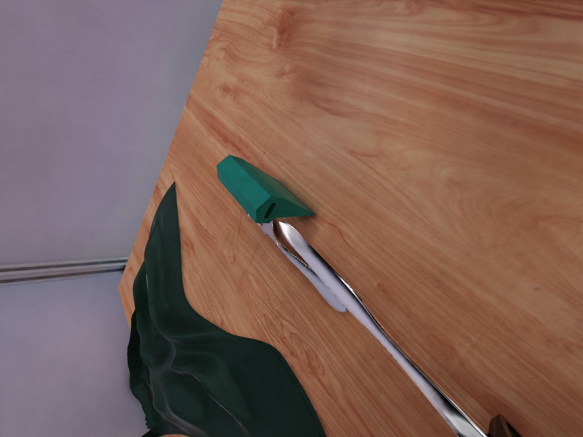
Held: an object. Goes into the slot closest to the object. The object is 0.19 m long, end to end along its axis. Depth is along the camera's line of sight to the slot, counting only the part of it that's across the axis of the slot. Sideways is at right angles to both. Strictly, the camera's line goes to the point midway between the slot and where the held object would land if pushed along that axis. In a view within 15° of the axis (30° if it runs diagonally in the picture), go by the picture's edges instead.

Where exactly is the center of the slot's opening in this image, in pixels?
[269, 210]
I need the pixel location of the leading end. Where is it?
[279, 221]
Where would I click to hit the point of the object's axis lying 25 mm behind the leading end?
[300, 244]
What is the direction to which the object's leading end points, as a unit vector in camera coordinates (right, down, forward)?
[-0.59, -0.62, 0.51]
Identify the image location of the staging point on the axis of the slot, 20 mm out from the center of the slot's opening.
[285, 227]
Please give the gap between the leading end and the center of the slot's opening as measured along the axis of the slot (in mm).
10
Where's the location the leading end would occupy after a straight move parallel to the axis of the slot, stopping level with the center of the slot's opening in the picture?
[271, 213]
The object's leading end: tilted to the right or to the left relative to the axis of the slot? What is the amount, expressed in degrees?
1° right
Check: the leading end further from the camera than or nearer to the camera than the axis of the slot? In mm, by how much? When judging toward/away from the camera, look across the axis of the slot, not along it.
5 mm further
